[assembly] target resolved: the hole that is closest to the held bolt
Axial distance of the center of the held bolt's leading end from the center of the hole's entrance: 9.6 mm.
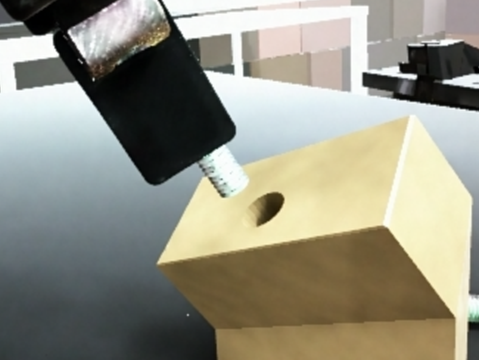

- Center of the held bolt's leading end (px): (234, 186)
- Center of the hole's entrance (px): (262, 209)
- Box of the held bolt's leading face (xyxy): [219, 175, 248, 197]
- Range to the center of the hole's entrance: 14.6 cm
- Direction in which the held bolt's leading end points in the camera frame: [0.59, 0.77, 0.25]
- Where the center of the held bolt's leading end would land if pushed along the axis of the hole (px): (258, 215)
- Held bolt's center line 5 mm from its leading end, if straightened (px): (221, 171)
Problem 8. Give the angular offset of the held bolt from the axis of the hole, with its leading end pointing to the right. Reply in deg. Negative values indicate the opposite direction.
-4
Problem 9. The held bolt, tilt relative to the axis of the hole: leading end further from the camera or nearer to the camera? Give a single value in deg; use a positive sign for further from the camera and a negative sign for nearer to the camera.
-2
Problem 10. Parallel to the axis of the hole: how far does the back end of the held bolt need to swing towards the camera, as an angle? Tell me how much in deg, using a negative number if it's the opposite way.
+2
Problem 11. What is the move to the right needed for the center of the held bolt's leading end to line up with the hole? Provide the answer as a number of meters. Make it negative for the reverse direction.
+0.0017
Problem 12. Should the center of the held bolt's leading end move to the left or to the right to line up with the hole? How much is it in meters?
0.0017 m right
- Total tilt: 5 degrees
